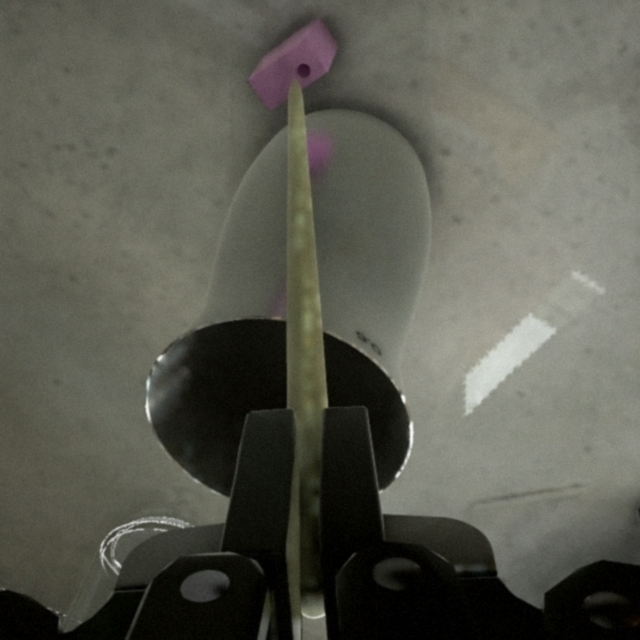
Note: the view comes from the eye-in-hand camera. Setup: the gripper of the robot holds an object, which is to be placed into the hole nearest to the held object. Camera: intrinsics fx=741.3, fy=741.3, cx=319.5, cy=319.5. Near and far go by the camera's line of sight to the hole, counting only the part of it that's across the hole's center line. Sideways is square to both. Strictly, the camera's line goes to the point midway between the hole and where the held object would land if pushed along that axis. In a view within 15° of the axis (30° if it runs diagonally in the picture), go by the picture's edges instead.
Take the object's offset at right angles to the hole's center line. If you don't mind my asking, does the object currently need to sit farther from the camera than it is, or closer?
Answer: closer
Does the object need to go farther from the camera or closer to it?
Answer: Closer to the camera, by 3.3 mm.
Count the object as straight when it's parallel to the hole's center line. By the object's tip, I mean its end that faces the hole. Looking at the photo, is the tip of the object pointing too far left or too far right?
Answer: It's pointing too far left.
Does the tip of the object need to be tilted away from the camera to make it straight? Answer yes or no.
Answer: no
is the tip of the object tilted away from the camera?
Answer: yes
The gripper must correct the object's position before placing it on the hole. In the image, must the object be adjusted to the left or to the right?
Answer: To the right
